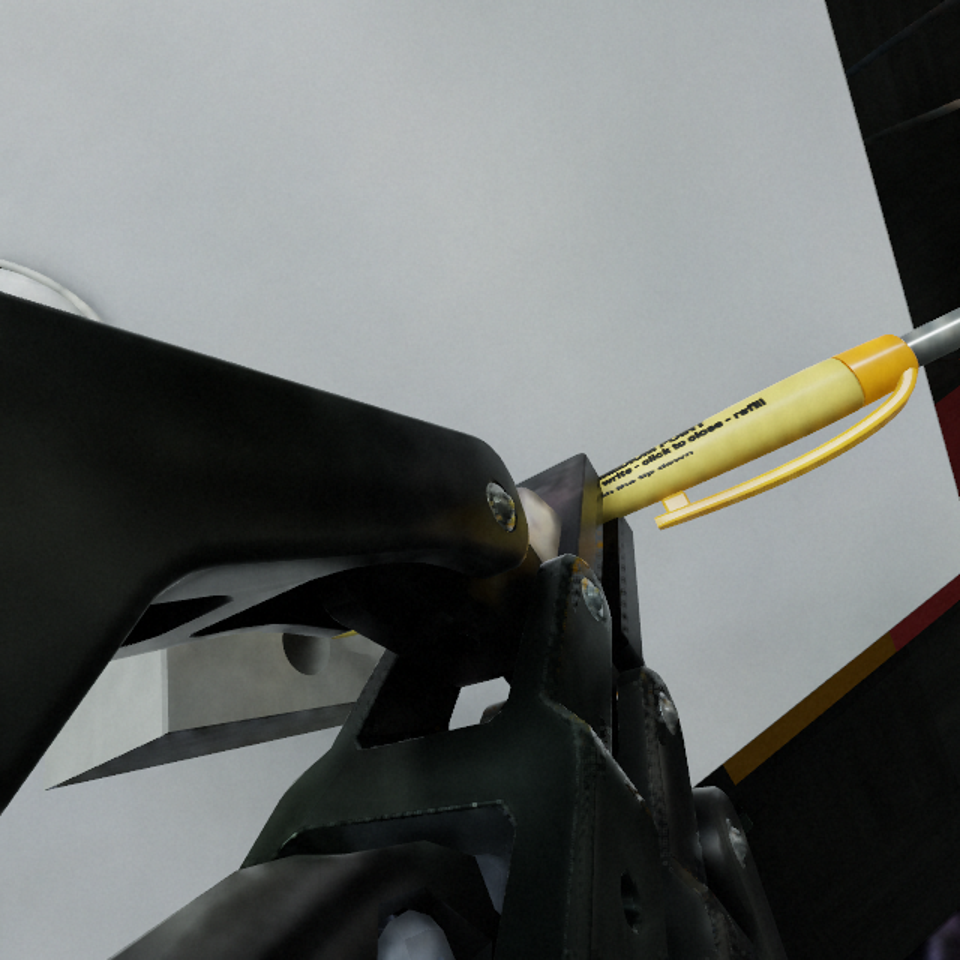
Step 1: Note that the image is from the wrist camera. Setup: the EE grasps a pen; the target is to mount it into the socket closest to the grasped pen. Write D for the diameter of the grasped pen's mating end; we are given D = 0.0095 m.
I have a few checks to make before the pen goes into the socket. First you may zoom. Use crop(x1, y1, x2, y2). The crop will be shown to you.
crop(240, 560, 390, 710)
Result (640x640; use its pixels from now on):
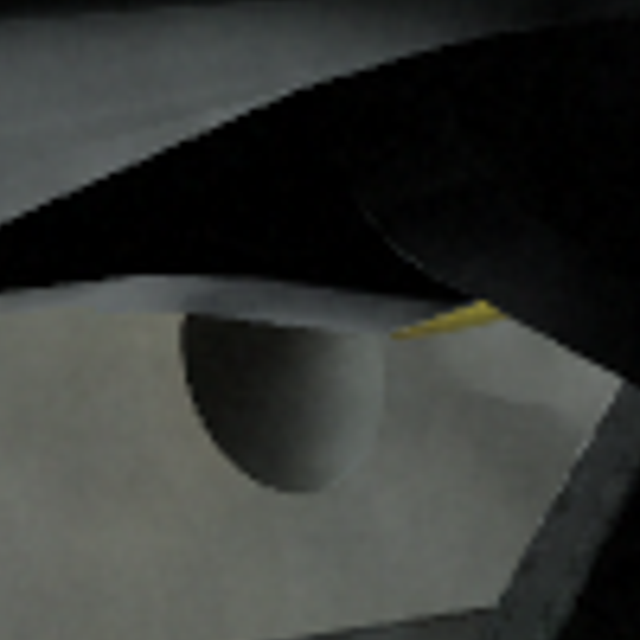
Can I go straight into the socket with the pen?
Not yet. Move the pen 4.3 mm towards the camera. Then guide it straight in.
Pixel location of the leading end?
(396, 306)
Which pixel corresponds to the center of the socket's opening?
(287, 359)
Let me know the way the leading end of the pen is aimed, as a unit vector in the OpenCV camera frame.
[-0.83, 0.46, 0.32]
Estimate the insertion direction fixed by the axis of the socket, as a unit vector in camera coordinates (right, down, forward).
[-0.84, 0.46, 0.30]
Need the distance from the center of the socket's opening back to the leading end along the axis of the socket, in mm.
4.8 mm
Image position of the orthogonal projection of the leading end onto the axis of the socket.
(350, 329)
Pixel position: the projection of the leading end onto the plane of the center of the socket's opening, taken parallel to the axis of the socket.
(335, 336)
